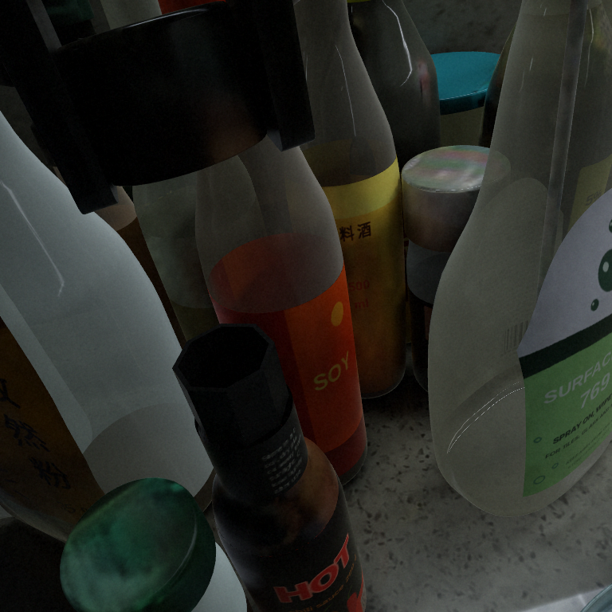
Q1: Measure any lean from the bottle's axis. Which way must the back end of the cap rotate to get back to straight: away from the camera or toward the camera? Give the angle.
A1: Toward the camera, 9°
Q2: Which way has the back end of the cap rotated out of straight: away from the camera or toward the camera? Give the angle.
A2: Away from the camera, 9°
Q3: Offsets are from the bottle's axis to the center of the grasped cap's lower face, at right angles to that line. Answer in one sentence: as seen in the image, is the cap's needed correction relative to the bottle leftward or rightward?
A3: Its needed correction is leftward.
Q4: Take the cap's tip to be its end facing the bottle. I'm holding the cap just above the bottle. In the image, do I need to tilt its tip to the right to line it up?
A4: No
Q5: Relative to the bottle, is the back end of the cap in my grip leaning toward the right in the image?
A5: No
